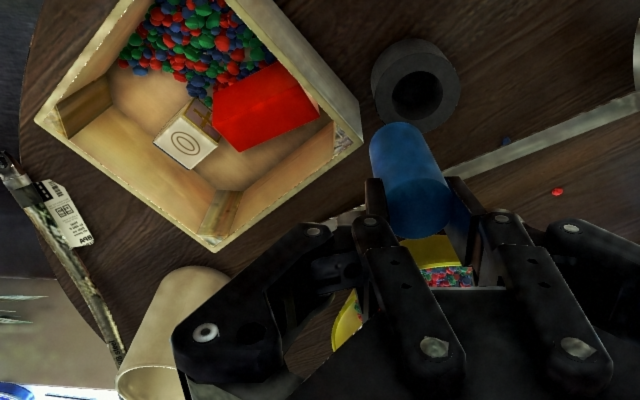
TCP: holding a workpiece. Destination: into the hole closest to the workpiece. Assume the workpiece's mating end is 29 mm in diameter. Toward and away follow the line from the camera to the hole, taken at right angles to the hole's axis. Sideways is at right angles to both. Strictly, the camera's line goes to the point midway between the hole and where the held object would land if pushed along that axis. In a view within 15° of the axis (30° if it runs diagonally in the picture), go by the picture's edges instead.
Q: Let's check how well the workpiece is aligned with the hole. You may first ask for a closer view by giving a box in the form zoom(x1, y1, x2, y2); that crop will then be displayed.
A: zoom(270, 30, 490, 250)
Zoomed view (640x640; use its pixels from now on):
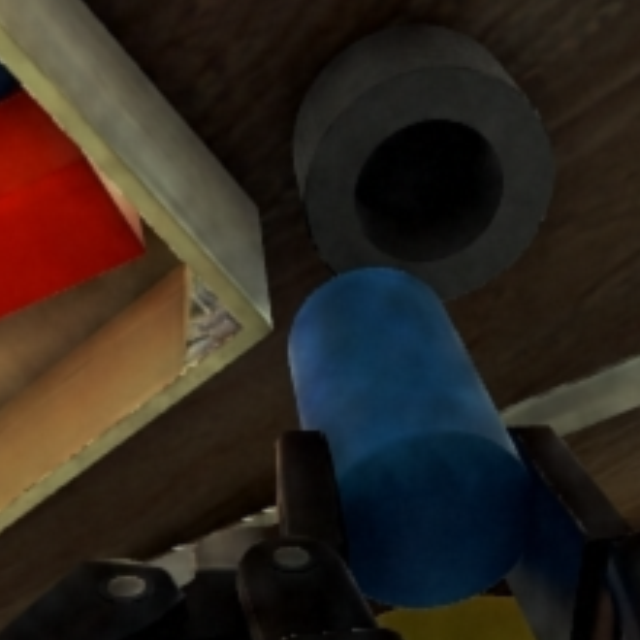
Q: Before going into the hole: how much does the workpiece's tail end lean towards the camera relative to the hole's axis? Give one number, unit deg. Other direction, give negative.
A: 3.4
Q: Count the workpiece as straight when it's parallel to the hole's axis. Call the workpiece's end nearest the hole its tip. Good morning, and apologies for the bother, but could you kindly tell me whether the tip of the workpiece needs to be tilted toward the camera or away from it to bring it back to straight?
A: Toward
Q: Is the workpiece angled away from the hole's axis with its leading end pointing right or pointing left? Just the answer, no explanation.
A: Left
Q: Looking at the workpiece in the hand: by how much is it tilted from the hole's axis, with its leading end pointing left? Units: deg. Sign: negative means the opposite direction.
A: 1.8
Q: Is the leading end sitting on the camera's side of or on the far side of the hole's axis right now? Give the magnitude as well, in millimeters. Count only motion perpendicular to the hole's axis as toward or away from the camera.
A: 4.4 mm to the far side
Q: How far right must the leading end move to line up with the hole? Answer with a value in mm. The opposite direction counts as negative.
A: 19.6
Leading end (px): (368, 342)
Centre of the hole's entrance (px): (428, 193)
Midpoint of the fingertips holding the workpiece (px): (406, 488)
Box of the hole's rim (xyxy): [354, 119, 502, 262]
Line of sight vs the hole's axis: 23.6°
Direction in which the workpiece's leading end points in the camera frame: [0.03, -0.53, 0.85]
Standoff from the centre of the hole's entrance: 41.6 mm
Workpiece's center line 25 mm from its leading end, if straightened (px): (387, 415)
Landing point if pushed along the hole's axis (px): (343, 248)
